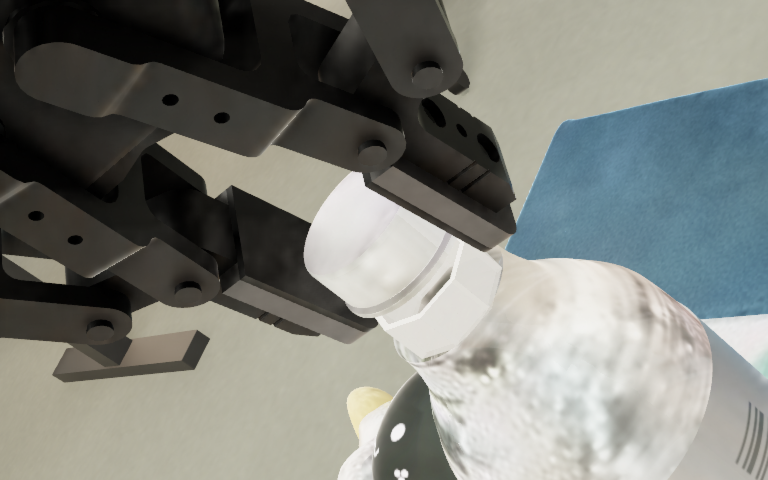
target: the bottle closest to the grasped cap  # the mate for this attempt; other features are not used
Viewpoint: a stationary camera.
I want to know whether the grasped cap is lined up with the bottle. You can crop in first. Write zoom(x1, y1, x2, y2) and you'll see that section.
zoom(240, 130, 510, 400)
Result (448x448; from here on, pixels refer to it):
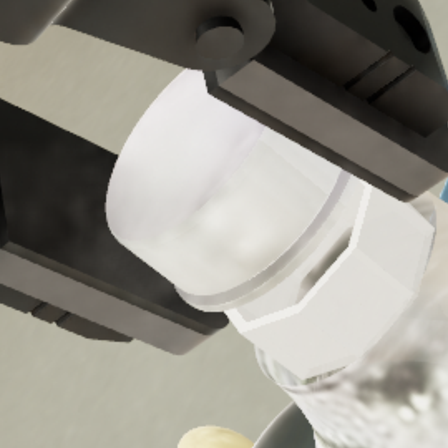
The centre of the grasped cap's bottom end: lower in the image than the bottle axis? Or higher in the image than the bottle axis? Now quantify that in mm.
higher, 2.1 mm
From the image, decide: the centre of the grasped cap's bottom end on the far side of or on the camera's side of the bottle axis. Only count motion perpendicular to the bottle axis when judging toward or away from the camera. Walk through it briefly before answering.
Leading end at (272, 201), bottle at (293, 240)
Gap along the axis ≈ 3.7 mm
Pushed straight on, it lands at (293, 218)
Its miss has a component of 12.9 px away from the camera
Scale that way ≈ 4.05 px/mm
Offset = 12.9 / 4.05 = 3.2 mm
=> far side
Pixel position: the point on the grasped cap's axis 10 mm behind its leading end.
(213, 154)
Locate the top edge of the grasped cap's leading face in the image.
(354, 98)
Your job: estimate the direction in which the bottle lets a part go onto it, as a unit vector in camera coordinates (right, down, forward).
[0.70, 0.55, 0.45]
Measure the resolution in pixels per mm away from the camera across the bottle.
4.1
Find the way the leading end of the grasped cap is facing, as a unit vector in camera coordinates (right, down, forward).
[0.69, 0.56, 0.46]
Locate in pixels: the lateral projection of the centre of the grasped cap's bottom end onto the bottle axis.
(271, 223)
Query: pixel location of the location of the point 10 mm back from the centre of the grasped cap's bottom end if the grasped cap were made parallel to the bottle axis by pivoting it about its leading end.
(213, 154)
